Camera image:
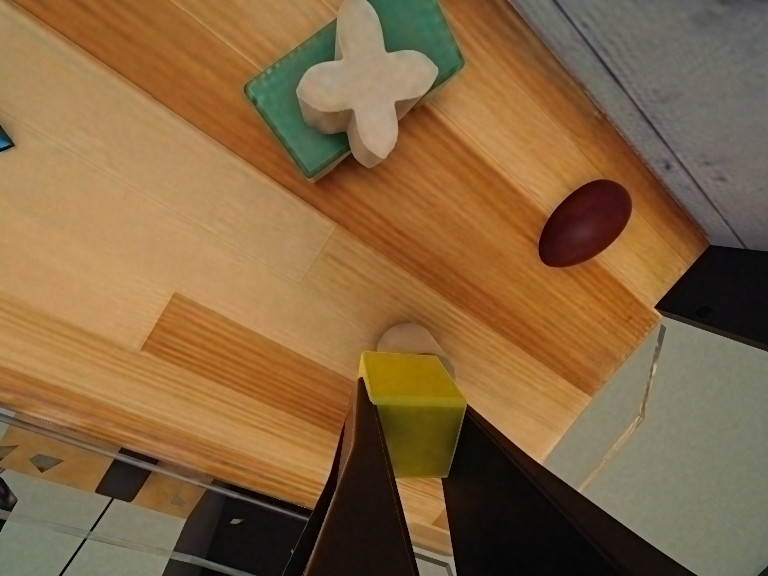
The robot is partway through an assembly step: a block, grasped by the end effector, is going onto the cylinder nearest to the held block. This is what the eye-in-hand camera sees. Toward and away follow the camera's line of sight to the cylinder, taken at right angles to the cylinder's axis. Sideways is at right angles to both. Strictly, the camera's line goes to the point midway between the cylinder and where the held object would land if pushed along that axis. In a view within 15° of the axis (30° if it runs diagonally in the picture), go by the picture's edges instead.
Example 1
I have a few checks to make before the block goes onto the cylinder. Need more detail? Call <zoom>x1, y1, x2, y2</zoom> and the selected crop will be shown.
<zoom>260, 270, 500, 510</zoom>
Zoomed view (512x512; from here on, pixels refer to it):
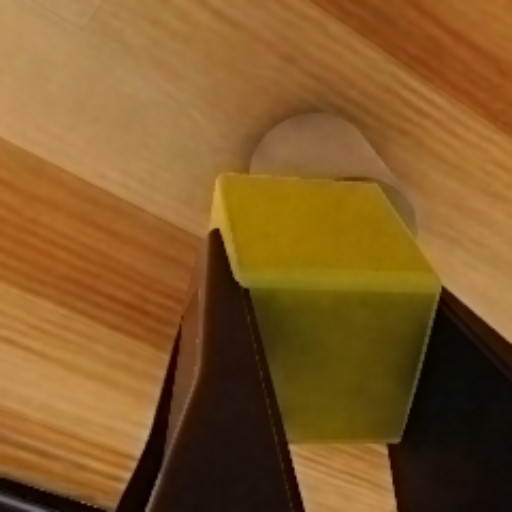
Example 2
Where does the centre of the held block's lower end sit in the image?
[285, 248]
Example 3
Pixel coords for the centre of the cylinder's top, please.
[348, 243]
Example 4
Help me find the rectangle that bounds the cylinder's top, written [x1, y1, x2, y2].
[273, 174, 420, 307]
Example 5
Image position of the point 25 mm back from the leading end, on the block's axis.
[319, 348]
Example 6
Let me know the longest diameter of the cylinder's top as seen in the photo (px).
154 px
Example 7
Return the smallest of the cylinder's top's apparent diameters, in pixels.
127 px
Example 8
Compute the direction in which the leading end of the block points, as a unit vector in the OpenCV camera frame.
[-0.16, -0.26, 0.95]
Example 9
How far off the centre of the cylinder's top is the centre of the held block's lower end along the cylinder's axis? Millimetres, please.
2.2 mm
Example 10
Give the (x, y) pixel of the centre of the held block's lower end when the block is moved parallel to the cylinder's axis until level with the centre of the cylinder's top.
[283, 241]
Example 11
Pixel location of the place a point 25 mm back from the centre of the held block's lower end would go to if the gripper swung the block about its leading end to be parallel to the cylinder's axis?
[322, 349]
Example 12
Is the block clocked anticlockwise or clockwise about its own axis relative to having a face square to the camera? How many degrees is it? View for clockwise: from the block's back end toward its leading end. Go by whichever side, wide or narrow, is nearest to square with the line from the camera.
clockwise, 26 degrees
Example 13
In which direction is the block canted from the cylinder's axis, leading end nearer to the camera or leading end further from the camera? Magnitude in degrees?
further, 1 degree
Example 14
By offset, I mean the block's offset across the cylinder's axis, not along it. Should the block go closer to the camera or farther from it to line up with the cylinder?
Farther
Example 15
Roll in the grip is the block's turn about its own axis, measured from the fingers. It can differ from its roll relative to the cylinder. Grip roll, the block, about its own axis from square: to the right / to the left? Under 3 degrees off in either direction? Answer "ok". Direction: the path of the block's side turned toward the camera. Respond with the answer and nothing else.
left
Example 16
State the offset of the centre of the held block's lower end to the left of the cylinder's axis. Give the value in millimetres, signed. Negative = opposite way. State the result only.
11.0
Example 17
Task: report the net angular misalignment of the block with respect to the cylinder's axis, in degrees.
1 degree
